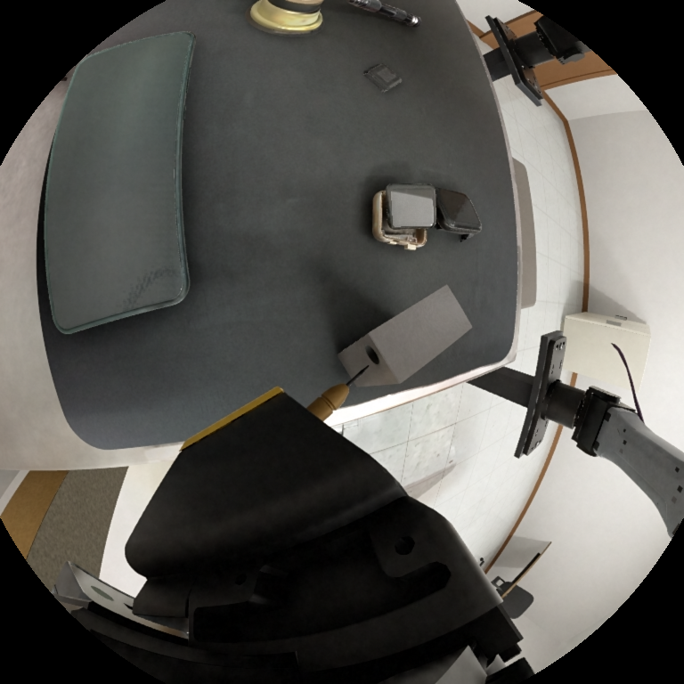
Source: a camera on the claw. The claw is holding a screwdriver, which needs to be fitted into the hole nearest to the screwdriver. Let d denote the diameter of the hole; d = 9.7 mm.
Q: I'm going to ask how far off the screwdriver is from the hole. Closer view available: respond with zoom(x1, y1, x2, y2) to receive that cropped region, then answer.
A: zoom(290, 330, 390, 430)
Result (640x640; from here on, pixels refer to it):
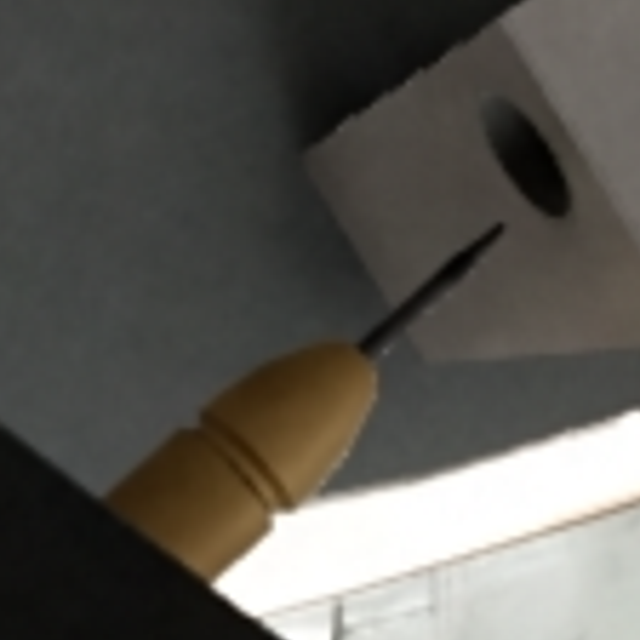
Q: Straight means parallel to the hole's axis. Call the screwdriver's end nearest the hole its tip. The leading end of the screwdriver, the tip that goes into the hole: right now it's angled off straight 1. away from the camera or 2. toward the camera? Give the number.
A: 1
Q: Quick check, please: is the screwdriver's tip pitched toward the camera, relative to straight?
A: No
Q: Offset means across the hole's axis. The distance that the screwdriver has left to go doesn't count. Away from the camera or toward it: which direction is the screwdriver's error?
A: Away from the camera.
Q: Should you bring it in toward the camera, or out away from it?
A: In toward the camera
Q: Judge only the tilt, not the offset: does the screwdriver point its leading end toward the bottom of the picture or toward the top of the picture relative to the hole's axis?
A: up
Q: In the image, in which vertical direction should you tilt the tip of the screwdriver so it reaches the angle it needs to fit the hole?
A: Down
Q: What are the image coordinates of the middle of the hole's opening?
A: [524, 156]
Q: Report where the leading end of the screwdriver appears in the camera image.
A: [503, 225]
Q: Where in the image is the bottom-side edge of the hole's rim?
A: [564, 218]
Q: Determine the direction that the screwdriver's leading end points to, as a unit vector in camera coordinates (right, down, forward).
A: [0.71, -0.59, 0.38]
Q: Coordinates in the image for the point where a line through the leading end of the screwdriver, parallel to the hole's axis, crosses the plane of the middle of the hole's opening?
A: [540, 200]
